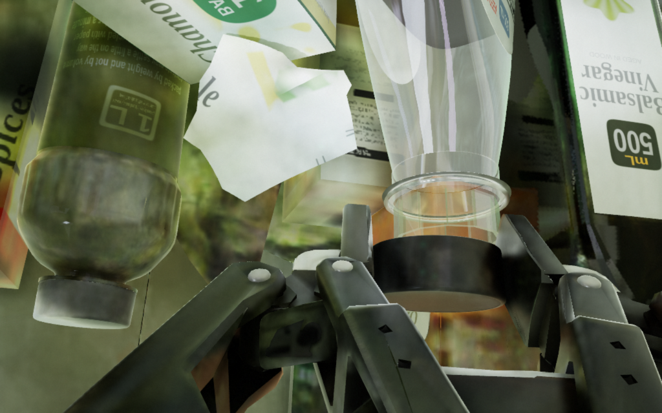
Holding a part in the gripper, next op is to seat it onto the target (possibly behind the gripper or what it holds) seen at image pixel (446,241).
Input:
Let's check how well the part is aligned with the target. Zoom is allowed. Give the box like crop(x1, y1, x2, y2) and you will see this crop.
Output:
crop(330, 110, 610, 390)
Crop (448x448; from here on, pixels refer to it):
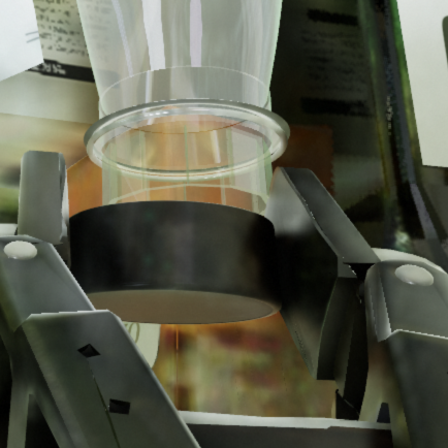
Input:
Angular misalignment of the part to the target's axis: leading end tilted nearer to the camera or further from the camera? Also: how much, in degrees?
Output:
nearer, 1.7°
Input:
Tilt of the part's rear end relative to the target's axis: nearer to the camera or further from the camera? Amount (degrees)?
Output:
further, 1.7°
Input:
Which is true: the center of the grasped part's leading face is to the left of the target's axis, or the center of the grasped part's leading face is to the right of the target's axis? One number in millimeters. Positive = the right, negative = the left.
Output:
-4
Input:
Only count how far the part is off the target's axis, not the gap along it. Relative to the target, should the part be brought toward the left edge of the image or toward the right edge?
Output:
It should be brought toward the right edge.
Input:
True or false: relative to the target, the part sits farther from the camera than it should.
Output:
False
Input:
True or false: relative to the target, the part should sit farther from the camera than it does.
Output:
True
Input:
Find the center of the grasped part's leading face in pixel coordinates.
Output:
(166, 226)
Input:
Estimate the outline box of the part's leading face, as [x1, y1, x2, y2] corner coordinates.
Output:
[62, 199, 274, 249]
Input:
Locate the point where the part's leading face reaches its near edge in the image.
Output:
(163, 199)
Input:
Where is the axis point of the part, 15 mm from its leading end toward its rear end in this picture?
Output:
(167, 308)
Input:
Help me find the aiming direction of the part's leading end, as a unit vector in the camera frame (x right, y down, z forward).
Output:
[0.04, -0.95, 0.31]
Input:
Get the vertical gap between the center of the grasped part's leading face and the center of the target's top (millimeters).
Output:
6 mm
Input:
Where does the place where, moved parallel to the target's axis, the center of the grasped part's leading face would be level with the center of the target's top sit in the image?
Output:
(165, 194)
